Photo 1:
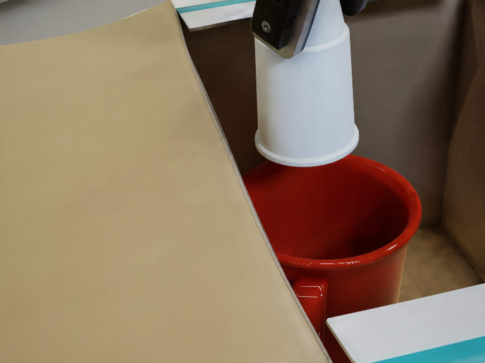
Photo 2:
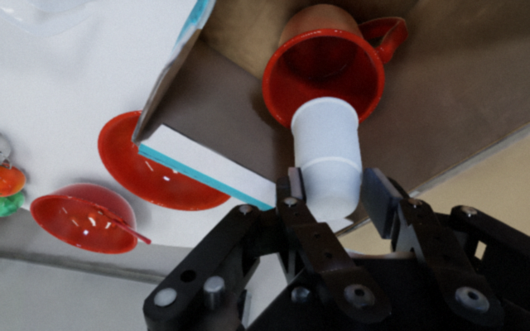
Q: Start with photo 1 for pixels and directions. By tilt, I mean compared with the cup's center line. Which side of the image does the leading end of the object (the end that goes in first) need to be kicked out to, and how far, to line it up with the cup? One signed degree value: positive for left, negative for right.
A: 2°

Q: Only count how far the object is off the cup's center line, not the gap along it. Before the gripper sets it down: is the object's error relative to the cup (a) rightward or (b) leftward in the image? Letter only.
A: b

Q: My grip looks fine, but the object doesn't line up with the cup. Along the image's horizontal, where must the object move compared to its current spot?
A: To the right of it.

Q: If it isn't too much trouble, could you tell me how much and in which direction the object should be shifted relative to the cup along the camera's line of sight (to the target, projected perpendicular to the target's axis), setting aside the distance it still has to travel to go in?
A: 3 mm toward the camera

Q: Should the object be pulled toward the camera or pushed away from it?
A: pulled
